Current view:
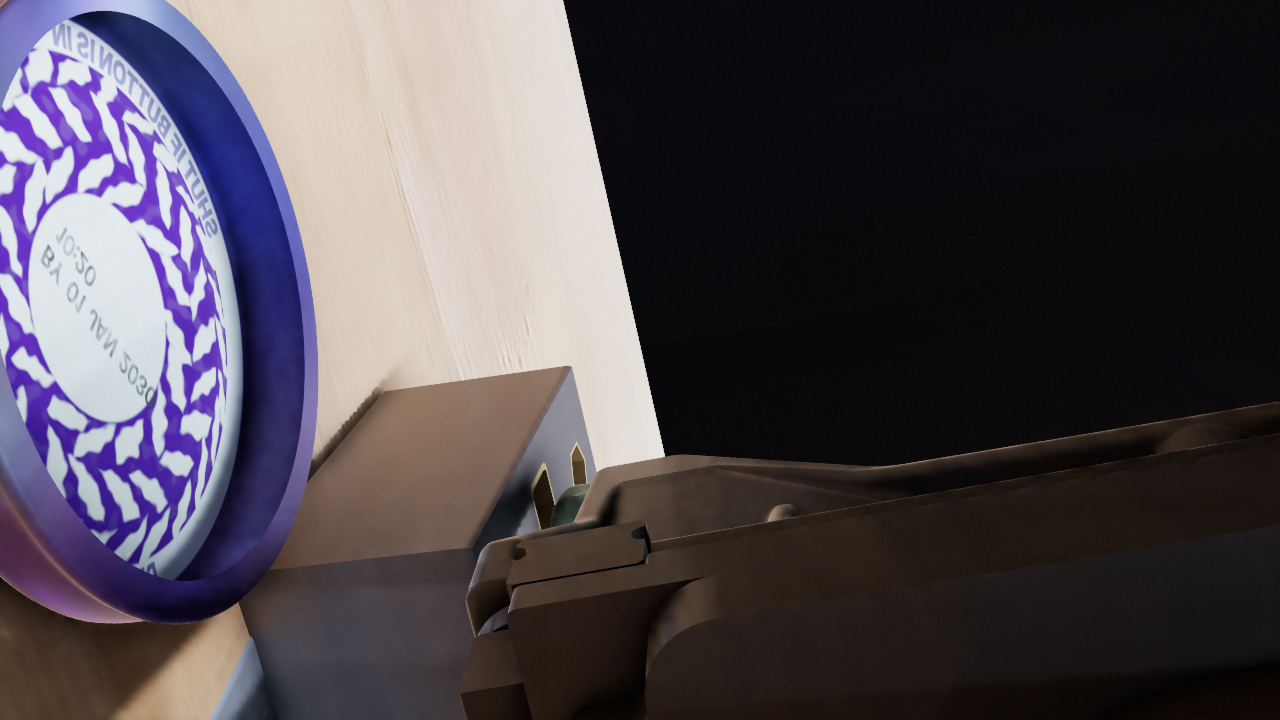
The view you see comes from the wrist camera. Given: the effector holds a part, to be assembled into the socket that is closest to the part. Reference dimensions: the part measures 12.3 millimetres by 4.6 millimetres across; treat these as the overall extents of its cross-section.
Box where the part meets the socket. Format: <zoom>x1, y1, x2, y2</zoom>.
<zoom>440, 390, 720, 670</zoom>
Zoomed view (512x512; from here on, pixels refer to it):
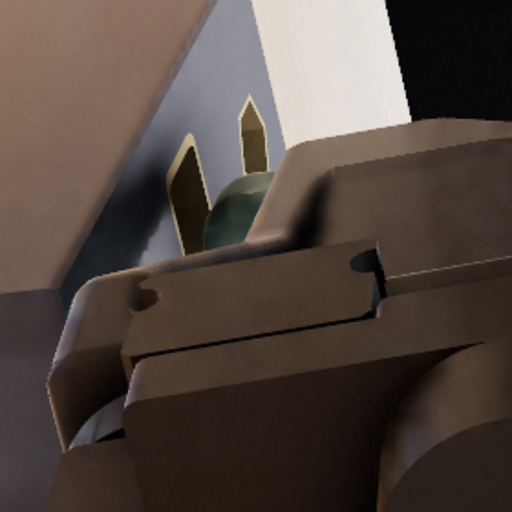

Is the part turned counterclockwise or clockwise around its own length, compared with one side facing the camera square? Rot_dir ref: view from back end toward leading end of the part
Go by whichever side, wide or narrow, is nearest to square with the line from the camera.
Counterclockwise

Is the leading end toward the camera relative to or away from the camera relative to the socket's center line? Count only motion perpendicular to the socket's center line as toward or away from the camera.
Toward

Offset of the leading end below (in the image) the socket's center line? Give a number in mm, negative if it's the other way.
1

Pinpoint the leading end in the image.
(214,266)

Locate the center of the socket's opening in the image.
(204,259)

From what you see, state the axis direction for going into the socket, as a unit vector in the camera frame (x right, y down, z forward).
[-0.97, 0.14, 0.21]

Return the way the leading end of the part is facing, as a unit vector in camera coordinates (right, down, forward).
[-0.97, 0.15, 0.21]

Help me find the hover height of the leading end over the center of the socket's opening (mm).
2

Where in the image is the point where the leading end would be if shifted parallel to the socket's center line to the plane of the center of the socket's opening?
(194,268)

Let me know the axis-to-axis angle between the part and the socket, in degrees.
1
